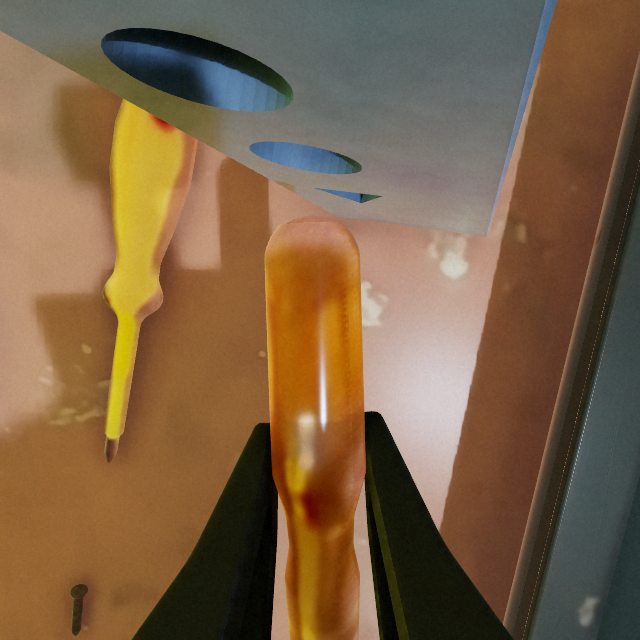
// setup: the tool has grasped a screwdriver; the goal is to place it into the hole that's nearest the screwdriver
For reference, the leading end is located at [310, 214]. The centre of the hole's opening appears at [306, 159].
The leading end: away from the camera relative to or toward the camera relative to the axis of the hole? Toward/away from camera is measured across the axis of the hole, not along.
Toward
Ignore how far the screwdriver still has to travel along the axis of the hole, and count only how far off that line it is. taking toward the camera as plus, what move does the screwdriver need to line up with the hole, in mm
-2.1 mm
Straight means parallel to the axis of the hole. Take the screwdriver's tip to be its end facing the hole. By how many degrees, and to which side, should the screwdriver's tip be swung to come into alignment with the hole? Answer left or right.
11 degrees, right
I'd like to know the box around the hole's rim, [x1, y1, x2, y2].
[249, 141, 361, 174]
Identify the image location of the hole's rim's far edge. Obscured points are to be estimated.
[305, 170]
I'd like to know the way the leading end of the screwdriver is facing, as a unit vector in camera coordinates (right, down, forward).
[-0.03, -0.99, -0.12]
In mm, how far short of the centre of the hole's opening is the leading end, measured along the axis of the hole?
10.6 mm
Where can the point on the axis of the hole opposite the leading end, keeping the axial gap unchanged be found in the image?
[297, 213]
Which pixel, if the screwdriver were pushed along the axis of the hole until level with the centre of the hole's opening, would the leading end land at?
[320, 159]
